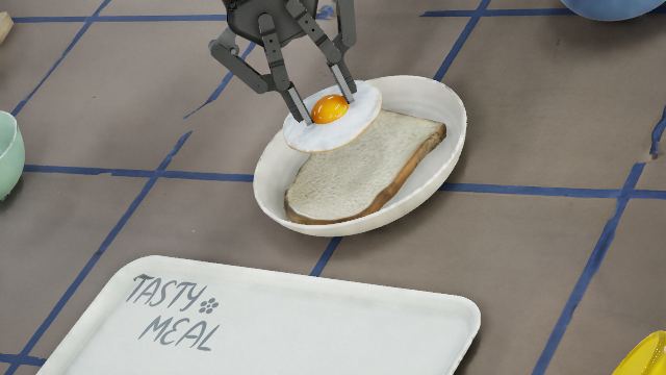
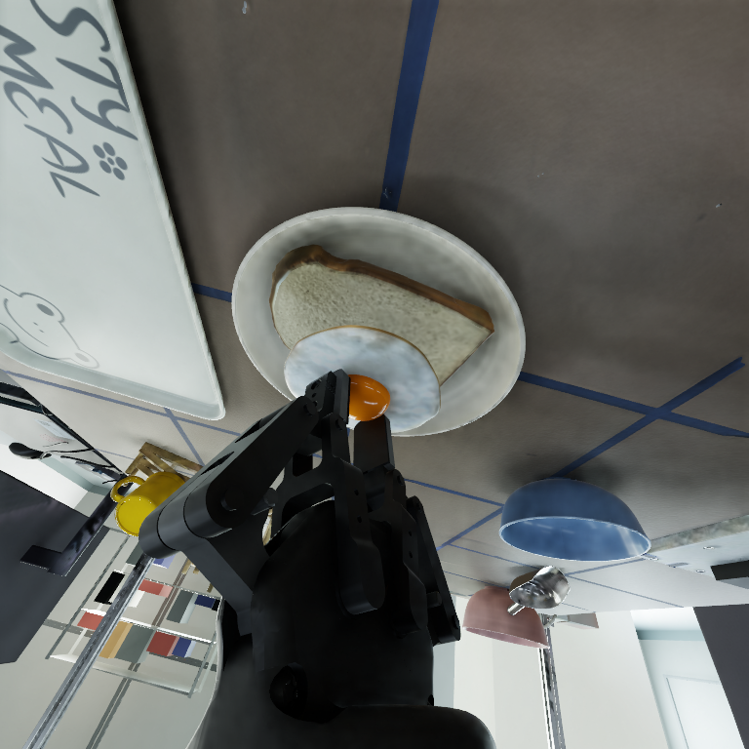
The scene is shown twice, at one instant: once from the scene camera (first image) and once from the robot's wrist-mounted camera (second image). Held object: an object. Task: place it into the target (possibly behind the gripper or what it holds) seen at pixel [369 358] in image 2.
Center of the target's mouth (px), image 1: (357, 149)
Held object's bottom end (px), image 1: (334, 119)
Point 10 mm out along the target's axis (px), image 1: (353, 140)
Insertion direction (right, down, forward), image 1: [0.36, 0.73, 0.58]
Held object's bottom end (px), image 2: (362, 386)
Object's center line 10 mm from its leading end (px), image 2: (359, 398)
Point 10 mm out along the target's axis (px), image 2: (366, 369)
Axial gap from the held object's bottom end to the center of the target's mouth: 33.4 mm
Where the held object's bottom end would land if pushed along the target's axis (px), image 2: (373, 348)
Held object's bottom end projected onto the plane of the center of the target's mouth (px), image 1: (348, 147)

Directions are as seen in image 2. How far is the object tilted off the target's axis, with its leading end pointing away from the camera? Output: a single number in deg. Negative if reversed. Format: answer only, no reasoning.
1

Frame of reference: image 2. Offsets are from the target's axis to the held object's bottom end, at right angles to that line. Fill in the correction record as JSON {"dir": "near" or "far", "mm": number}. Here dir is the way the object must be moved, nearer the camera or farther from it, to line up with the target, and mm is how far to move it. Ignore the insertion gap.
{"dir": "far", "mm": 10.8}

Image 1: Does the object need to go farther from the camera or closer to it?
Closer to the camera, by 8.2 mm.

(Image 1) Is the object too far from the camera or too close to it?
Too far from the camera, by 8.2 mm.
